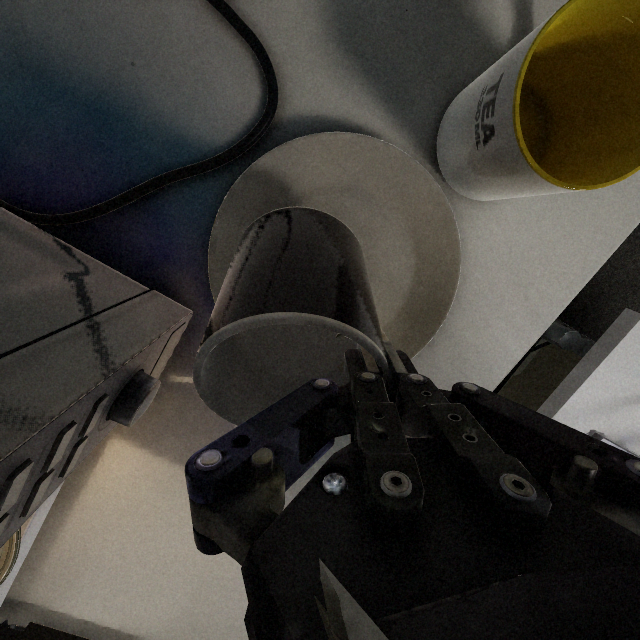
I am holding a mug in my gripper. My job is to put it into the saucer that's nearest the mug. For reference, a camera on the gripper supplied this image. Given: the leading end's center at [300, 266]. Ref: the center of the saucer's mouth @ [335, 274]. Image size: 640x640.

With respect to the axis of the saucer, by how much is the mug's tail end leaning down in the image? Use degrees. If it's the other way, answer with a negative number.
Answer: 25
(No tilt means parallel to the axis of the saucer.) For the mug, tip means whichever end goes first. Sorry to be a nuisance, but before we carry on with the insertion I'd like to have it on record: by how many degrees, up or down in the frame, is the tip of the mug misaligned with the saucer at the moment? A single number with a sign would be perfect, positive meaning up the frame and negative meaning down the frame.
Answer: +25°
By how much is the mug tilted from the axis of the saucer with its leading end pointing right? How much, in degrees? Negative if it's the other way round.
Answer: 1
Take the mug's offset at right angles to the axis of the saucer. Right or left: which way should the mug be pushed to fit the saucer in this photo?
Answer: It should be pushed to the right.
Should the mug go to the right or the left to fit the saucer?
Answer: It should go to the right.
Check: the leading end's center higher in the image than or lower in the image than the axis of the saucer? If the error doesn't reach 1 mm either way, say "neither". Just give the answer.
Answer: higher
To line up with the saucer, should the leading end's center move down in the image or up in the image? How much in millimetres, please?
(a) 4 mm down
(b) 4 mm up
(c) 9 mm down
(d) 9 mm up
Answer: c
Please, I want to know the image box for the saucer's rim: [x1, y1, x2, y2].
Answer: [211, 137, 458, 383]
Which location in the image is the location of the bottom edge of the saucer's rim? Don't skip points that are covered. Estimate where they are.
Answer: [334, 384]
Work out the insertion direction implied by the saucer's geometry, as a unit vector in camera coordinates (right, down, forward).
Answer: [-0.03, -0.30, 0.95]
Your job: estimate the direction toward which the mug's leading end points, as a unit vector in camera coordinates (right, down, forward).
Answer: [-0.01, -0.67, 0.74]
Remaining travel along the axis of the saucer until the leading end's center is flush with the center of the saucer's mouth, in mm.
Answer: Unclear from nearly end-on: probably 8 to 34 mm. A look from the side would help.
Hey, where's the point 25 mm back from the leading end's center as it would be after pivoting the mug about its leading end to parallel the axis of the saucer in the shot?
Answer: [299, 272]
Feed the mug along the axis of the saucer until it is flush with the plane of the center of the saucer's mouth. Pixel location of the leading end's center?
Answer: [301, 262]
